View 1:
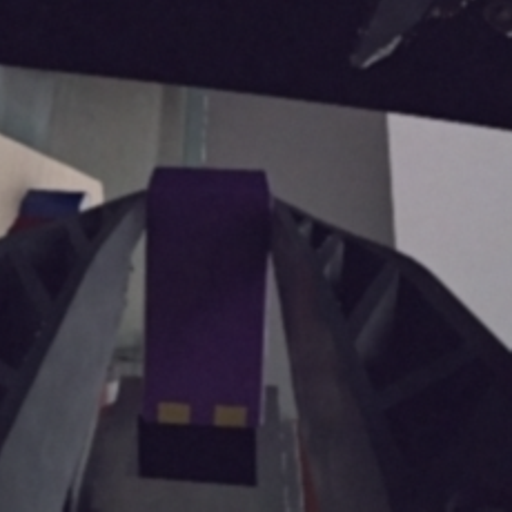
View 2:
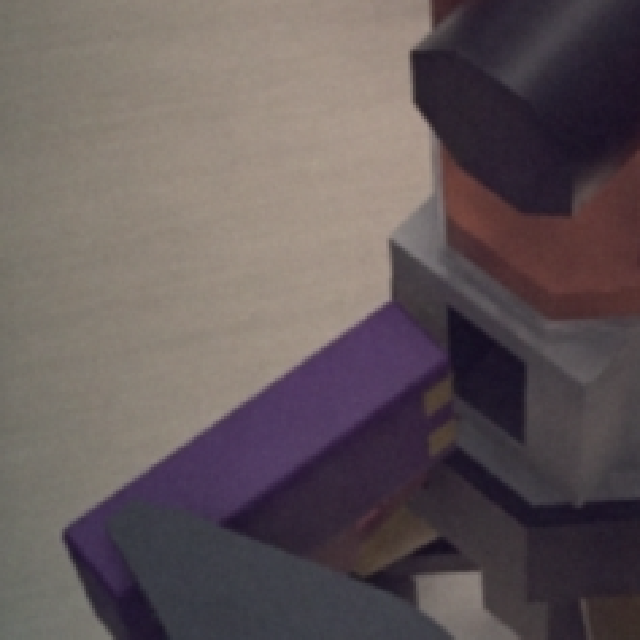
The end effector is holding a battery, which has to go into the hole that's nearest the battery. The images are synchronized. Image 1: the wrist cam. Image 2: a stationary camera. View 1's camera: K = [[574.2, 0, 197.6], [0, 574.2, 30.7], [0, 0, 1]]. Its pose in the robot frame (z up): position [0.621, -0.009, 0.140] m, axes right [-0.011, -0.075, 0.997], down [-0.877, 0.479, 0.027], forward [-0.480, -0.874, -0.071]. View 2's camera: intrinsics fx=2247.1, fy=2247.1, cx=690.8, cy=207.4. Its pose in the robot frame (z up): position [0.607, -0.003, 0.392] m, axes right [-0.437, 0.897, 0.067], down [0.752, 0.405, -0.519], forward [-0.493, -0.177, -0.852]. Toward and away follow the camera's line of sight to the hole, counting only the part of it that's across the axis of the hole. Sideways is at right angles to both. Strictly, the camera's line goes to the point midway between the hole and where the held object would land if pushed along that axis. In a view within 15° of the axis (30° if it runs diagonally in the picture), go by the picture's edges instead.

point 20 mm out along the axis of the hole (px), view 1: [193, 368]
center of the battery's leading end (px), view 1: [202, 405]
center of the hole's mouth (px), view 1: [193, 447]
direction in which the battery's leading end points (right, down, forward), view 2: [0.74, -0.54, 0.40]
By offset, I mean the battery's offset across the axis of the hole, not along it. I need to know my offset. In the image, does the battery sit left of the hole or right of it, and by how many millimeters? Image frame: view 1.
Right of it, 2 mm
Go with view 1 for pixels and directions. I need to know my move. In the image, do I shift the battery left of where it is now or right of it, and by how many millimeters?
Left of it, 2 mm
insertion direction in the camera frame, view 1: [-0.01, 0.96, 0.28]
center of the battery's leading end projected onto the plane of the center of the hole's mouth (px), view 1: [202, 422]
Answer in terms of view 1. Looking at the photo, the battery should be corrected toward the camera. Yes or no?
Yes
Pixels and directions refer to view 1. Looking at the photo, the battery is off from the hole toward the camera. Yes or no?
No
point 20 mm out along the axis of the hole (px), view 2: [379, 487]
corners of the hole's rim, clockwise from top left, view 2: [444, 300], [526, 362], [525, 451], [449, 392]
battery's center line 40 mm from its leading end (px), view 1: [208, 220]
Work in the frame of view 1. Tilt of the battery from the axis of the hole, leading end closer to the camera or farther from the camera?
closer
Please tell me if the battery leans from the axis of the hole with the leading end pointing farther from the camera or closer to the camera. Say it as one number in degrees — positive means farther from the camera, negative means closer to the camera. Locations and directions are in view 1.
-9
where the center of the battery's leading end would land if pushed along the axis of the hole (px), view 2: [453, 347]
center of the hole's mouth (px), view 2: [486, 378]
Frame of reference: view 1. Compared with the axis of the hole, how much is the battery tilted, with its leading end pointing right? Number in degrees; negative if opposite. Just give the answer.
-1
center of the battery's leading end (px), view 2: [428, 372]
